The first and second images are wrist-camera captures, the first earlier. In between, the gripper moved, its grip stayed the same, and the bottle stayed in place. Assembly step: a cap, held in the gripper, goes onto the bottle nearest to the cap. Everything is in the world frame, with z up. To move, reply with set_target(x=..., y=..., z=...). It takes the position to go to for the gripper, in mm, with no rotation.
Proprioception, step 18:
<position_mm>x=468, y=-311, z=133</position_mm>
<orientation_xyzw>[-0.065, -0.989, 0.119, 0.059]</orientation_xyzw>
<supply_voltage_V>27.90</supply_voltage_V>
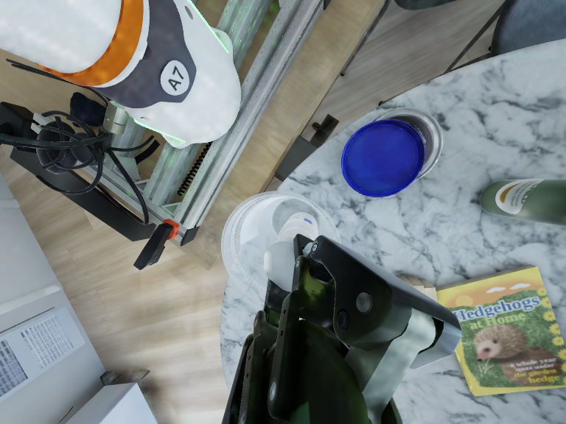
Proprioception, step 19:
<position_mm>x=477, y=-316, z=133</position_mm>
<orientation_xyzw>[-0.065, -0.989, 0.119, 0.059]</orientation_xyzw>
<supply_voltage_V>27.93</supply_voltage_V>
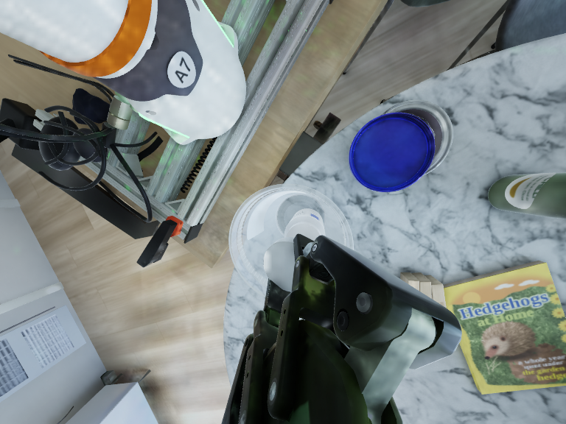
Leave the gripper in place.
set_target(x=477, y=-316, z=133)
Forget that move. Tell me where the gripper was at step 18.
x=468, y=-311, z=133
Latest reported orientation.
[-0.065, -0.989, 0.119, 0.059]
